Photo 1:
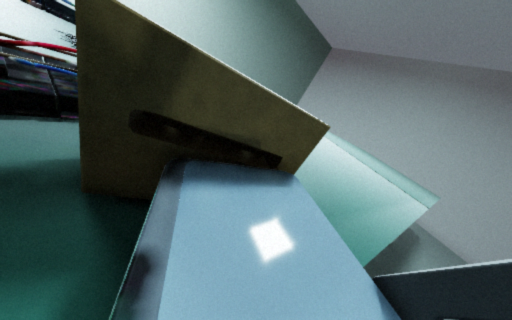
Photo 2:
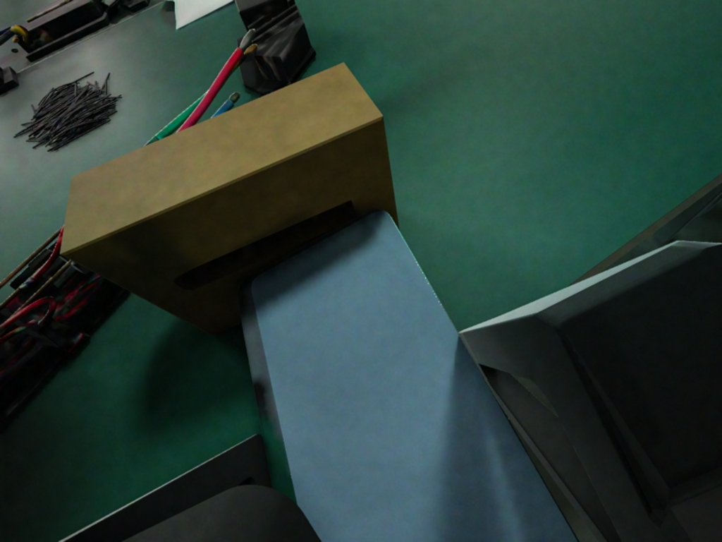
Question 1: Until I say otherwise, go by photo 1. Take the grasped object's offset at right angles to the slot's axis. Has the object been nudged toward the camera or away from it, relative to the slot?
Away from it

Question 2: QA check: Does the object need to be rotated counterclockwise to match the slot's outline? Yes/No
No

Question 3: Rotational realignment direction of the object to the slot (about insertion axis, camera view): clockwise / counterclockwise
clockwise

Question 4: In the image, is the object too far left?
No
